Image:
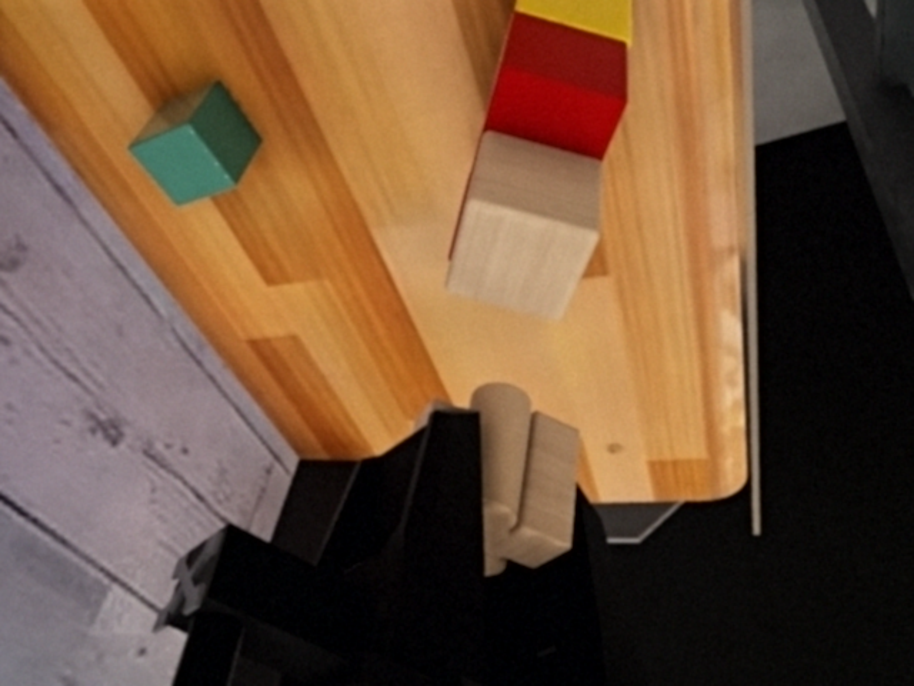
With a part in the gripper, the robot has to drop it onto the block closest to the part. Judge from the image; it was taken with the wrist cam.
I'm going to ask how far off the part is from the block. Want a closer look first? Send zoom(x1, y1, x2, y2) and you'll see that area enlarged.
zoom(210, 70, 740, 600)
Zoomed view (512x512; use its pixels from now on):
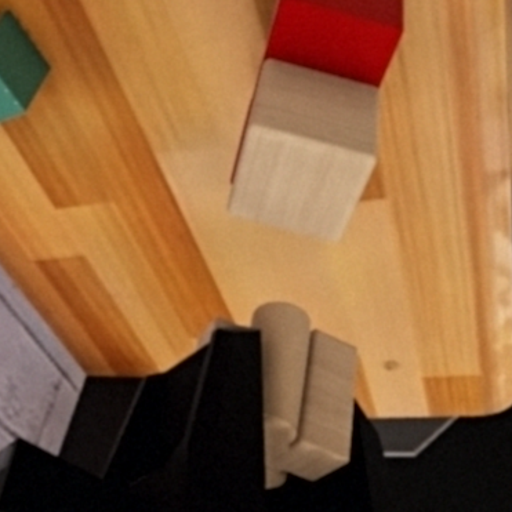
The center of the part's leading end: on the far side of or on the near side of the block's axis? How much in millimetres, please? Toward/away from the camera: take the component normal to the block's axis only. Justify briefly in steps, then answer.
Leading end at [276, 341], block at [297, 190]
Gap along the axis ≈ 34.0 mm
Pushed straight on, it lands at [292, 230]
Its miss has a component of 39.4 px to the far side
Scale that way ≈ 3.02 px/mm
Offset = 39.4 / 3.02 = 13.0 mm
Answer: 13.0 mm to the far side
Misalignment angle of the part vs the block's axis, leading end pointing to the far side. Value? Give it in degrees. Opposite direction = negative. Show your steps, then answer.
Leading end at [276, 341]
10 mm back along its center line: [270, 381]
If it were straight, that would be at [271, 381]
The difference has a component of 0.7 px to the far side
At about 2.62 px/mm, that's 0.7 / 2.62 = 0.3 mm
Its tail end leans asin(0.3 / 10) = 2° that way, so its leading end points to the near side
Answer: -2
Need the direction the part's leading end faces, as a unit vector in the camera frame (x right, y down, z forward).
[0.17, -0.75, 0.63]
